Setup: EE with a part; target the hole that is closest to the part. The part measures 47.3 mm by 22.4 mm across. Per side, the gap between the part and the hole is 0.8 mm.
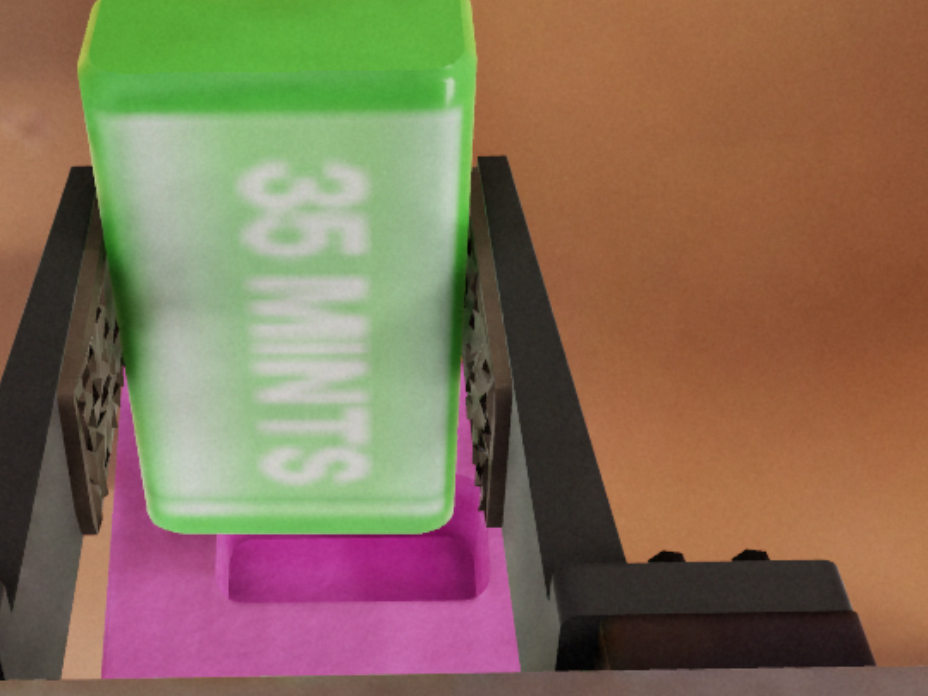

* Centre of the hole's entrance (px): x=351, y=537
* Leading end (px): x=301, y=480
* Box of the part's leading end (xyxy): [149, 427, 453, 537]
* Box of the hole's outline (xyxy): [214, 473, 492, 603]
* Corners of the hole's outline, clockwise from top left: x=218, y=477, x=483, y=473, x=492, y=600, x=214, y=603
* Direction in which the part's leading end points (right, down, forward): [0.03, 0.76, 0.65]
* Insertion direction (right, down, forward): [0.03, 0.55, 0.84]
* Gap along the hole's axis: 36.5 mm
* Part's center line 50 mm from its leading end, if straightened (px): x=290, y=321
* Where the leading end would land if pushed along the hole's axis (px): x=307, y=565

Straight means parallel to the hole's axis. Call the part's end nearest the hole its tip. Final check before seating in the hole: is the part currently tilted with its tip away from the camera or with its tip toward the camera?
It is tilted with its tip 16° toward the camera.

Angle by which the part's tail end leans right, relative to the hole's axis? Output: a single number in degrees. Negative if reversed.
0

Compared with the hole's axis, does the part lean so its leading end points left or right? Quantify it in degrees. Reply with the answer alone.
0°

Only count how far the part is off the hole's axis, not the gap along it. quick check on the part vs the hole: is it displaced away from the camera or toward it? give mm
toward the camera, 5.0 mm

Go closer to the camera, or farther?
Farther.

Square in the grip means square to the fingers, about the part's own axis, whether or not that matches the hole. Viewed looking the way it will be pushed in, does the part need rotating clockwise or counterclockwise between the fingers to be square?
counterclockwise

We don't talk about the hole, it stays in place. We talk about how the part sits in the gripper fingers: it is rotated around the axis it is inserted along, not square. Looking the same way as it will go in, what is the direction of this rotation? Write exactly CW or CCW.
CW

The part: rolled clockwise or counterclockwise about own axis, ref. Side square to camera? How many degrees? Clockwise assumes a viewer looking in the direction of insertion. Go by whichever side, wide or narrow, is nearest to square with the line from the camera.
Clockwise, 4°
